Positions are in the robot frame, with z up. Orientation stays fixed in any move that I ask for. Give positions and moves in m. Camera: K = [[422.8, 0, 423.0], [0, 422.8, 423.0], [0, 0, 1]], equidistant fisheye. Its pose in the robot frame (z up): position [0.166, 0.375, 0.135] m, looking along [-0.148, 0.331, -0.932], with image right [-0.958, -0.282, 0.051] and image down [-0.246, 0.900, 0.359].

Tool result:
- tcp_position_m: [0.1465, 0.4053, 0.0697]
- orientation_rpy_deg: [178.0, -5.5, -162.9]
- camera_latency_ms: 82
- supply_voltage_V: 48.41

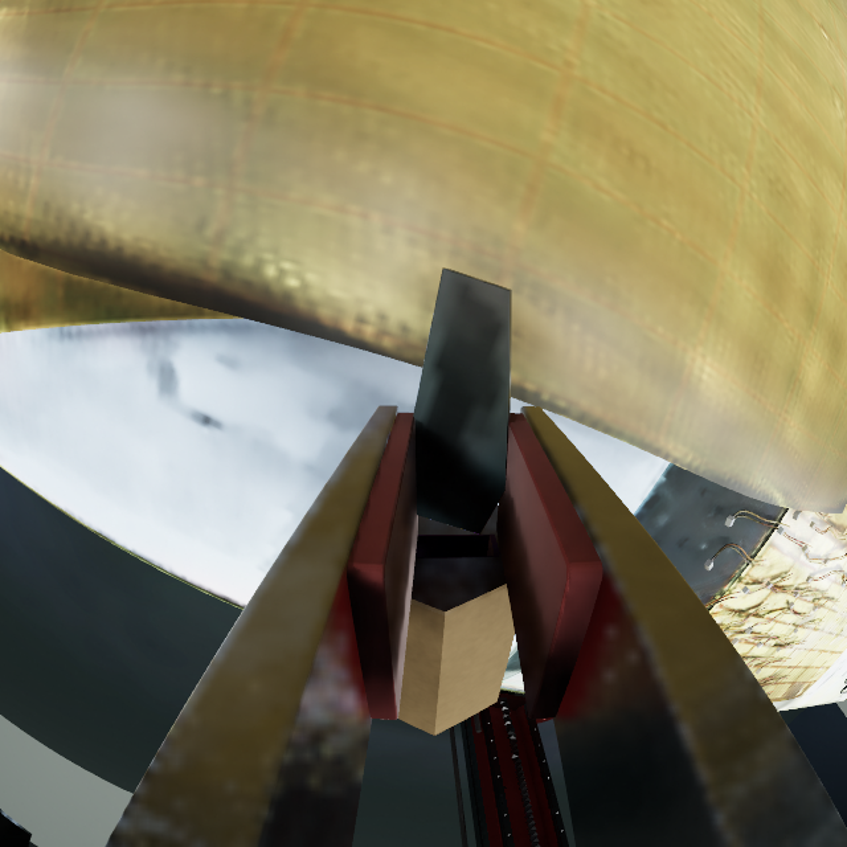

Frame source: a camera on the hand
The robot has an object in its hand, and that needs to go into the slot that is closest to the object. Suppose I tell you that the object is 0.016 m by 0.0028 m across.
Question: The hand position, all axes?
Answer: [0.1465, 0.4053, 0.0697]
